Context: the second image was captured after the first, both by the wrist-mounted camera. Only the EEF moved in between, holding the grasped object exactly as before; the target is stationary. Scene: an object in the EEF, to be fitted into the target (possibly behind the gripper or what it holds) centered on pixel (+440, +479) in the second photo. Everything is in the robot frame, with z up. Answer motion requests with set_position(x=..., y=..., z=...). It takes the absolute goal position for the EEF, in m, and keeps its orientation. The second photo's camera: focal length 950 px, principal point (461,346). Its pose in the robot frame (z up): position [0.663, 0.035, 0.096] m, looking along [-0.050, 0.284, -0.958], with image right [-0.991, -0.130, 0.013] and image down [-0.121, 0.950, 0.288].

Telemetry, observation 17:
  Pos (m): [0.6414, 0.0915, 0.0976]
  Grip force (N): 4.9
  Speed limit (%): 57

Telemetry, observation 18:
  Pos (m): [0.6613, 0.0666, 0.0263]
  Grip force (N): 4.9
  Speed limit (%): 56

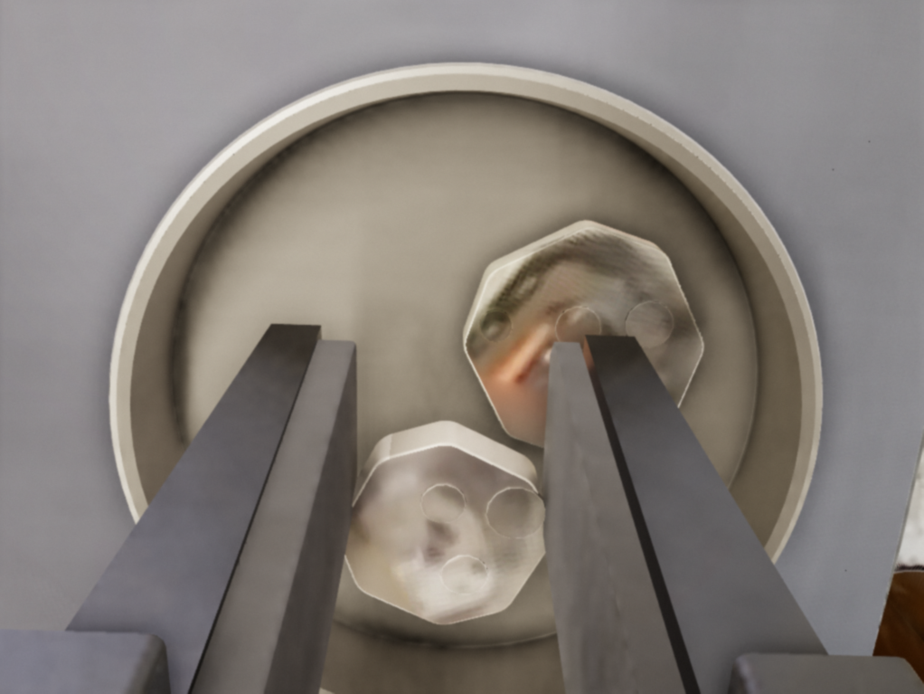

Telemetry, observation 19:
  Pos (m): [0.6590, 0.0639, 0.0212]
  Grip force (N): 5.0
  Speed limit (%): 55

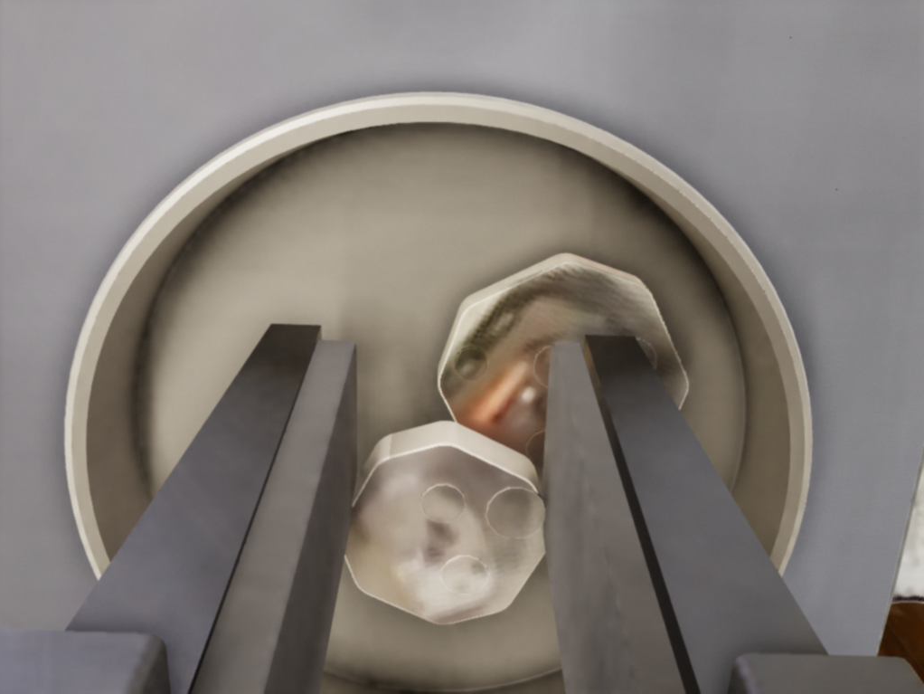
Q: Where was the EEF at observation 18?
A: [0.6613, 0.0666, 0.0263]
